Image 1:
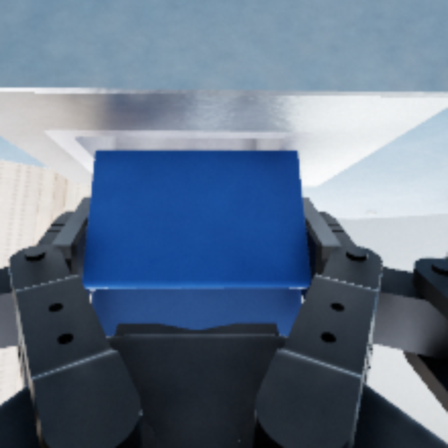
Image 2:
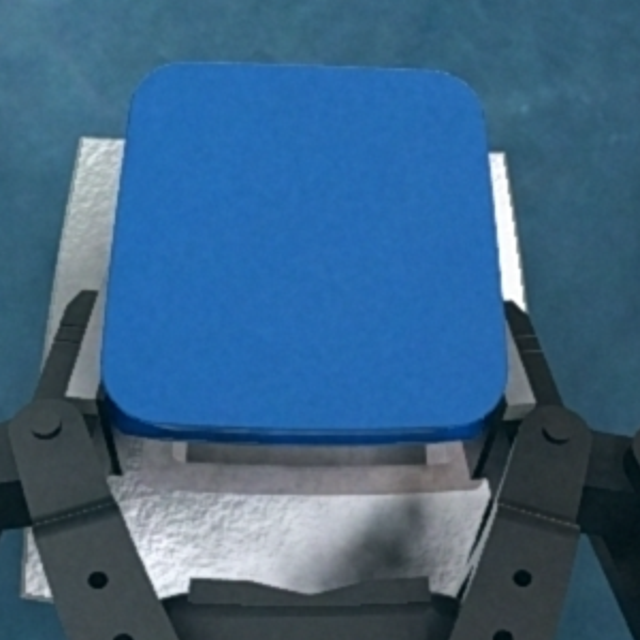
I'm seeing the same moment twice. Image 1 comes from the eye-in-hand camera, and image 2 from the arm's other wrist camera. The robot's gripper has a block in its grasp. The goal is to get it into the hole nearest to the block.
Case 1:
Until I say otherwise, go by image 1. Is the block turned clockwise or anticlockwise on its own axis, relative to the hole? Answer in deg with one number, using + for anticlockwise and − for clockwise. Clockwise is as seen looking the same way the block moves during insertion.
0
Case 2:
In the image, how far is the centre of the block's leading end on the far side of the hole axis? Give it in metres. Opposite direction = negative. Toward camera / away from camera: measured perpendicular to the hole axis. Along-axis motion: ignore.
0.0037
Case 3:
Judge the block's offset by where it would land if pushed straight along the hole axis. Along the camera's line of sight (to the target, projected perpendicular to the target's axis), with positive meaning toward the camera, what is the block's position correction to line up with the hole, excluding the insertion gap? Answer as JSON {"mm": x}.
{"mm": 3.7}
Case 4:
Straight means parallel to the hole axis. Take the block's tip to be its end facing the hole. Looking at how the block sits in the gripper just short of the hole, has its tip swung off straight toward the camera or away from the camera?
Its tip has swung 5° away from the camera.
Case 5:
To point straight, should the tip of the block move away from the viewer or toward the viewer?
toward
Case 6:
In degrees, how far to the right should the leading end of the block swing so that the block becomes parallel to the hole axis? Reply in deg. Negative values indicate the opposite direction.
0
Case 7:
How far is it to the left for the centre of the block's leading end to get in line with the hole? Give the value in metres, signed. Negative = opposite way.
0.0051
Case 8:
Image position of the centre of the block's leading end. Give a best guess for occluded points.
[196, 178]
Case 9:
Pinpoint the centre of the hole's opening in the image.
[183, 161]
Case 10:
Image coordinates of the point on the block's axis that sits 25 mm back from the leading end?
[196, 247]
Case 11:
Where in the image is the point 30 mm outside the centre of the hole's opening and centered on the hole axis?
[181, 246]
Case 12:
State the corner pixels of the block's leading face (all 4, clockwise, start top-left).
[93, 149], [299, 149], [267, 197], [124, 197]
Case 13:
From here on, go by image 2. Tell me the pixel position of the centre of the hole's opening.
[315, 333]
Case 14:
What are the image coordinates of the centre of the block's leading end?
[295, 310]
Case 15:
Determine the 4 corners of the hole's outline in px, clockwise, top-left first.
[190, 208], [437, 215], [454, 462], [171, 461]
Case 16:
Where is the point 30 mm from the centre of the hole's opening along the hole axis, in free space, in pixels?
[326, 292]
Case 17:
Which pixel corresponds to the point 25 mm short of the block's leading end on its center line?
[299, 284]
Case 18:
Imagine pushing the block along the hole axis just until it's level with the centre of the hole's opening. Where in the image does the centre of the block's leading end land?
[294, 317]
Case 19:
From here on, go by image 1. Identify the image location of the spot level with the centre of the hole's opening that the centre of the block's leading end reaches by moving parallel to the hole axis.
[196, 163]
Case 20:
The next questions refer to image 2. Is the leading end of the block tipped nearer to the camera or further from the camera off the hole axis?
Further
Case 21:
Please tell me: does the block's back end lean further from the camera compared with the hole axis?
No
